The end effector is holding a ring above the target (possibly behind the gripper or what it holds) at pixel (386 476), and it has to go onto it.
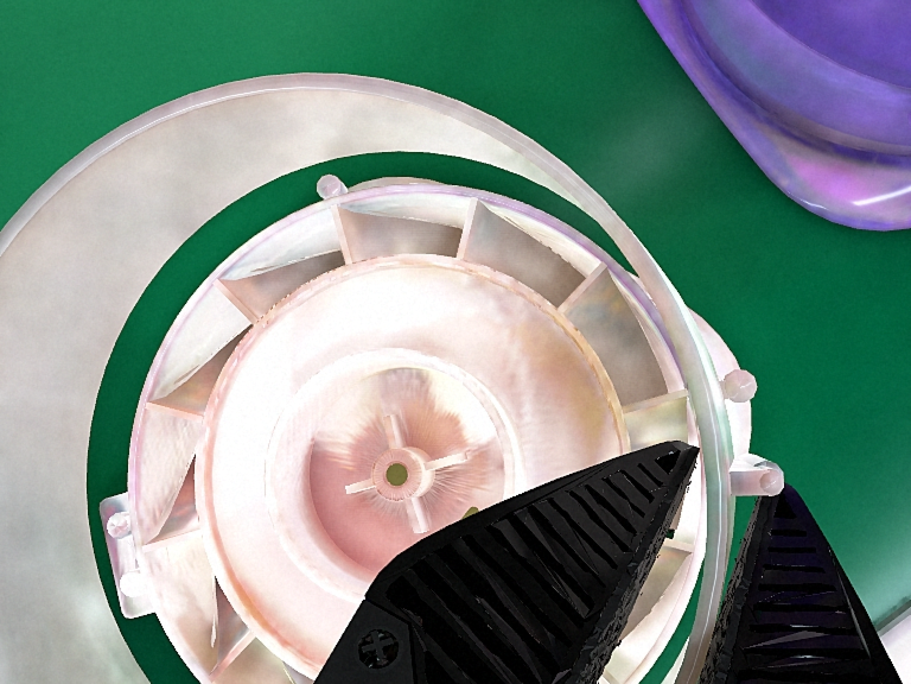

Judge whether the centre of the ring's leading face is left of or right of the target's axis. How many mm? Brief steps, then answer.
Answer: Leading end at (381, 475), target at (386, 476)
Gap along the axis ≈ 7.0 mm
Pushed straight on, it lands at (389, 474)
Its miss has a component of 3.0 px right
Scale that way ≈ 5.06 px/mm
Offset = 3.0 / 5.06 = 0.6 mm
=> Right, 0.6 mm
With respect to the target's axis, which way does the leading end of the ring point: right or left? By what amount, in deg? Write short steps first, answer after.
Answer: Leading end at (381, 475)
30 mm back along its center line: (325, 485)
If it were straight, that would be at (337, 480)
The difference has a component of 12.6 px left
At about 6.26 px/mm, that's 12.6 / 6.26 = 2.0 mm
Its back end leans asin(2.0 / 30) = 4° that way, so its leading end points right
=> Right, 4°
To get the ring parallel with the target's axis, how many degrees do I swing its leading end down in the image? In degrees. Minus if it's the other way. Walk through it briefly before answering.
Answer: Leading end at (381, 475)
30 mm back along its center line: (325, 485)
If it were straight, that would be at (337, 480)
The difference has a component of 5.0 px down in the image
At about 6.54 px/mm, that's 5.0 / 6.54 = 0.8 mm
Its back end leans asin(0.8 / 30) = 2° that way, so its leading end points up in the image
=> 2
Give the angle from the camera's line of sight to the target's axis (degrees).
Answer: 13°
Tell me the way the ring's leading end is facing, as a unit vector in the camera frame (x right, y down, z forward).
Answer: [0.21, 0.08, 0.97]
